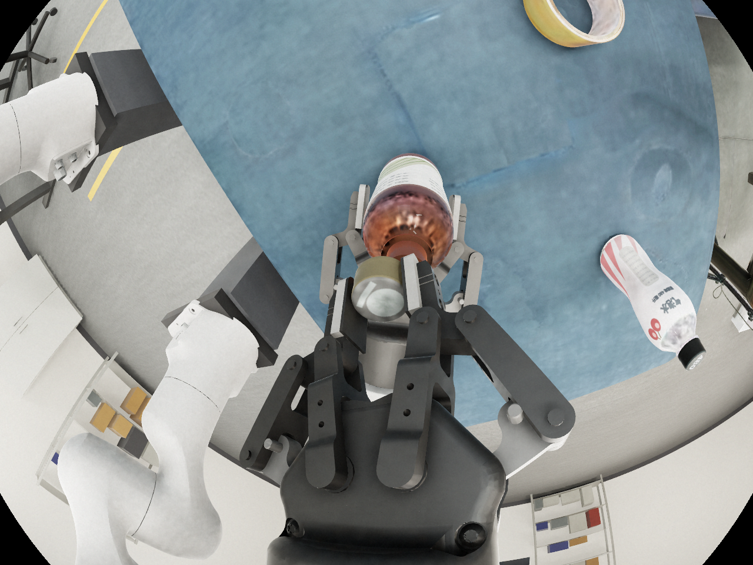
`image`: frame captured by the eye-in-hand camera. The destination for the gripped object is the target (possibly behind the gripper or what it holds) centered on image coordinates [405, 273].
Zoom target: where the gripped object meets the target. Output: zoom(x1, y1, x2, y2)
zoom(310, 230, 470, 390)
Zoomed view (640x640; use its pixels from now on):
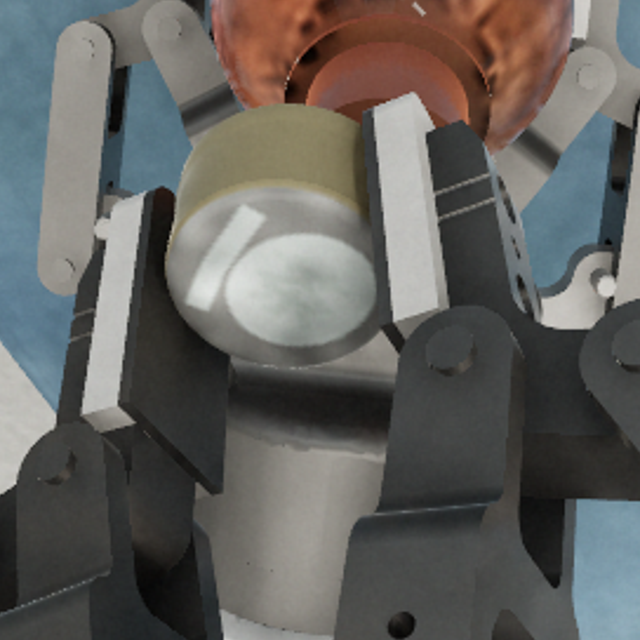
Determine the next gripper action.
Shift the gripped object 11.9 mm right and 1.4 mm farther from the camera. Then push it straight on.
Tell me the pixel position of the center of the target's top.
[383, 173]
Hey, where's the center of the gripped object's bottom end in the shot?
[293, 201]
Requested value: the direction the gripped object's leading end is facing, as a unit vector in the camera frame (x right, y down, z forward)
[0.10, -0.58, 0.81]
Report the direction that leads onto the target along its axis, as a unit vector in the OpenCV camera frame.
[0.12, -0.59, 0.80]
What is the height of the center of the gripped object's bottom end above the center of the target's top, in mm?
11.1
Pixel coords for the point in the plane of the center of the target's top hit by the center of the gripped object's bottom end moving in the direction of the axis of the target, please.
[301, 155]
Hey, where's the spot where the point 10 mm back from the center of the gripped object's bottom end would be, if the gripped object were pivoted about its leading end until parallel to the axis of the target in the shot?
[285, 247]
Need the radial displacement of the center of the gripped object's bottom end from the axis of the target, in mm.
11.9
